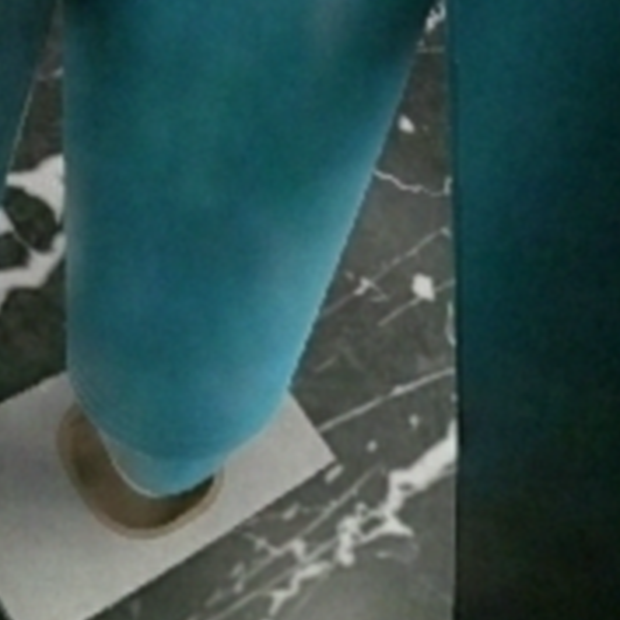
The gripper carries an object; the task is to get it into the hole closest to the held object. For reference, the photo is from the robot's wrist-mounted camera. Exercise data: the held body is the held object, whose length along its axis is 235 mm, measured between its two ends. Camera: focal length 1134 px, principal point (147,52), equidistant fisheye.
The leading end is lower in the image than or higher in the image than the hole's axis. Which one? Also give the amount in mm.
Lower, 2.9 mm
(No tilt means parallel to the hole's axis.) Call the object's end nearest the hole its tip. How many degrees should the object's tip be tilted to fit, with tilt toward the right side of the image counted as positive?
-15.3°
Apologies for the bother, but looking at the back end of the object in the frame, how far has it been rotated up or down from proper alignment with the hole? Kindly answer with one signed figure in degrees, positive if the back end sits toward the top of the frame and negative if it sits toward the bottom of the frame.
+2.8°
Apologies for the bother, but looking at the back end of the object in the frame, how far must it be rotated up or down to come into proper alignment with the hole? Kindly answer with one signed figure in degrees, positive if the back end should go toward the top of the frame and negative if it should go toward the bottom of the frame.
-2.8°
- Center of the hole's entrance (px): (142,455)
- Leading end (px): (160,454)
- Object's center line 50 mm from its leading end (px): (187,315)
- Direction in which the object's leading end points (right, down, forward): [-0.06, 0.67, 0.74]
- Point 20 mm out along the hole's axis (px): (181,418)
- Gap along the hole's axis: 10.0 mm
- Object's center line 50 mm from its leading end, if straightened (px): (284,338)
